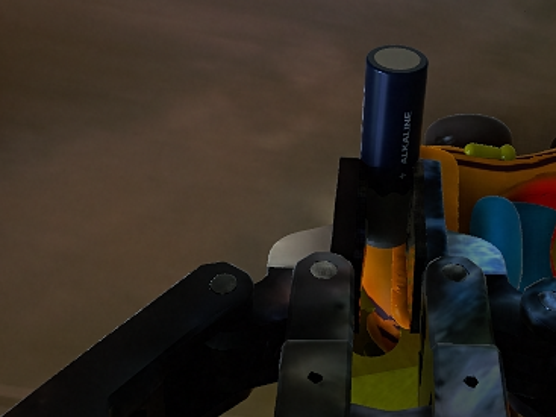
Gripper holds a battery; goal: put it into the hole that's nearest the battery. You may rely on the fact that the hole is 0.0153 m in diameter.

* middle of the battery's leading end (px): [383, 235]
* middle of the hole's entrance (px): [371, 332]
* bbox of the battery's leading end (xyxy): [355, 217, 411, 253]
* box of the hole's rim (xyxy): [341, 308, 400, 357]
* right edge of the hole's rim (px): [400, 333]
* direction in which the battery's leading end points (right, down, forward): [-0.09, 0.86, 0.50]
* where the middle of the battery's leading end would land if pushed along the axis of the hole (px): [380, 300]
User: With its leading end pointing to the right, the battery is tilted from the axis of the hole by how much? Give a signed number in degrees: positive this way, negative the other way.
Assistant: -1
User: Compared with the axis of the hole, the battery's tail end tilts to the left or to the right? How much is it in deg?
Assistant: 1 deg right
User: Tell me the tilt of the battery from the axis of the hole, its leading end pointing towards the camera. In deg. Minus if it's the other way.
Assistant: 8
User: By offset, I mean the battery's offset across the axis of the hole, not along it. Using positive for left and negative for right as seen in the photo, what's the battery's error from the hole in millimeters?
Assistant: -2.0 mm
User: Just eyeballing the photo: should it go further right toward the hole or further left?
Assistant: It should go further left.
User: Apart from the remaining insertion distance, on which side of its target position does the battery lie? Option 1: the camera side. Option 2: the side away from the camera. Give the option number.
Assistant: 2
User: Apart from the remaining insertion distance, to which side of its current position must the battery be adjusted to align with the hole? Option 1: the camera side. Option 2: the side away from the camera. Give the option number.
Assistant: 1
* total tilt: 8 deg
